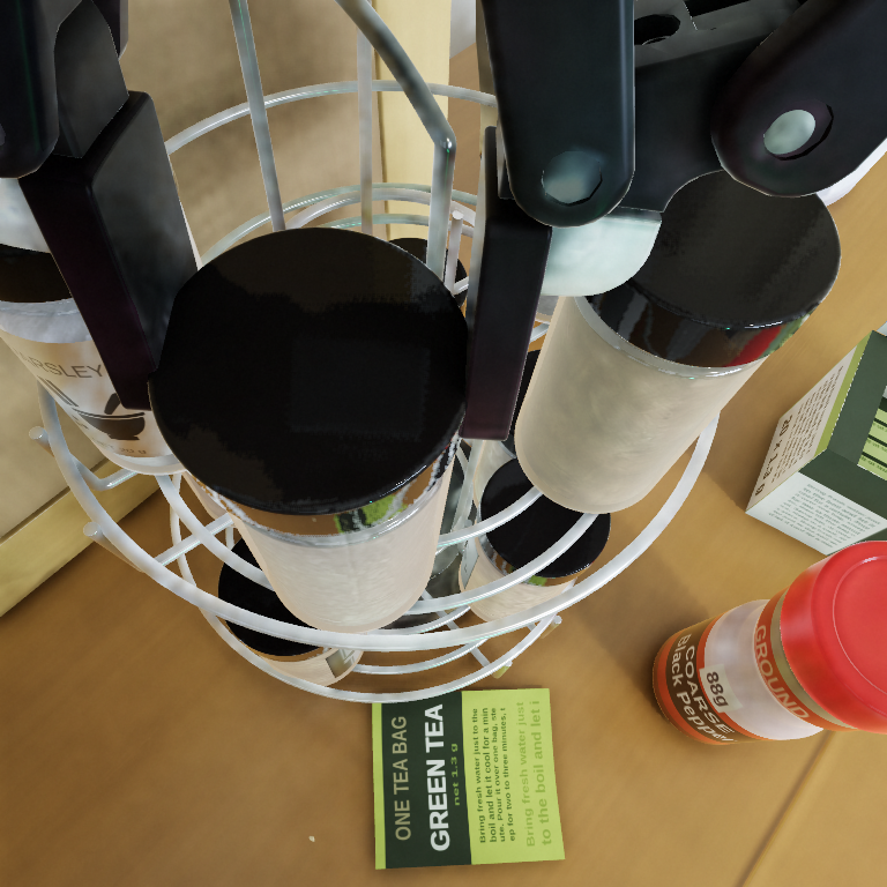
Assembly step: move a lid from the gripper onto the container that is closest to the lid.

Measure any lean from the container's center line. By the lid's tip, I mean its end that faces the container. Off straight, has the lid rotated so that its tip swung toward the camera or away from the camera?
Away from the camera
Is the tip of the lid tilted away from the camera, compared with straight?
Yes
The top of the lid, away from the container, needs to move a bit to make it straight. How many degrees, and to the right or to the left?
2° to the right
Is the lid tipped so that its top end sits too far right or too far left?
left
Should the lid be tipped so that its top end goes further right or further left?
right
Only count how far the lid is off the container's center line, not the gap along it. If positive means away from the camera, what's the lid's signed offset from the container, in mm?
-0.8 mm
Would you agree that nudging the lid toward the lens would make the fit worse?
Yes
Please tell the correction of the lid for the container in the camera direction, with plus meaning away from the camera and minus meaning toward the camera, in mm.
+0.8 mm
